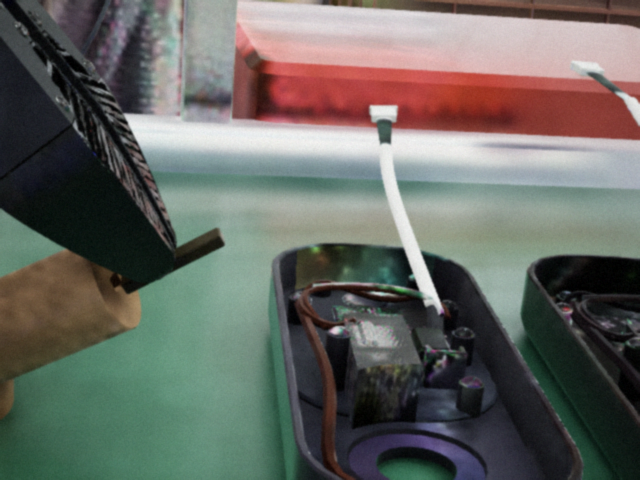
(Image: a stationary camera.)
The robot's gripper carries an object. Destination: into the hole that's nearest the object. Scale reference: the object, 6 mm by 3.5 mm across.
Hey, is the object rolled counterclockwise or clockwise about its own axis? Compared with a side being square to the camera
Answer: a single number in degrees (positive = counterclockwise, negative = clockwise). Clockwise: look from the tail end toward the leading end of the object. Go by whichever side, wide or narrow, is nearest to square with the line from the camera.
25

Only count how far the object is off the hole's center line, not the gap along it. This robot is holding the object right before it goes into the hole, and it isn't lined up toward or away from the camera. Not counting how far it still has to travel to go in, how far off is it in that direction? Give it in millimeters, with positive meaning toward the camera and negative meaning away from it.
+3.7 mm

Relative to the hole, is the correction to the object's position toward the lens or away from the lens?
Away from the lens

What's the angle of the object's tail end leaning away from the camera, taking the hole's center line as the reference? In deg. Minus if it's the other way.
8

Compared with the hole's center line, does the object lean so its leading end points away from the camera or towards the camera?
Towards

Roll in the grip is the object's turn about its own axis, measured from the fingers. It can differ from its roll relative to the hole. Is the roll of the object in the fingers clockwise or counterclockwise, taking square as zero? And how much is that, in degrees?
Counterclockwise, 10 degrees

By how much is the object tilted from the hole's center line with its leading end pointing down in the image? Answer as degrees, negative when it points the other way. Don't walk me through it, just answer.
4

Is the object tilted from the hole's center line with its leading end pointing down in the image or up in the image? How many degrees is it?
Down, 4 degrees
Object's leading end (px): [123, 285]
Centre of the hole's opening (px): [116, 281]
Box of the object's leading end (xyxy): [120, 275, 127, 295]
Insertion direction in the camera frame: [-0.90, 0.38, 0.20]
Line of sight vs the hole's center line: 69 degrees
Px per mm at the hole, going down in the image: 3.6
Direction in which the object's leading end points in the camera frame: [-0.89, 0.45, 0.07]

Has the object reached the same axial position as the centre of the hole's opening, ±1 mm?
No
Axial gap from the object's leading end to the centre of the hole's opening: 0.0031 m
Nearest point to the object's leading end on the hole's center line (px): [125, 277]
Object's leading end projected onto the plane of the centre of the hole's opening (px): [114, 289]
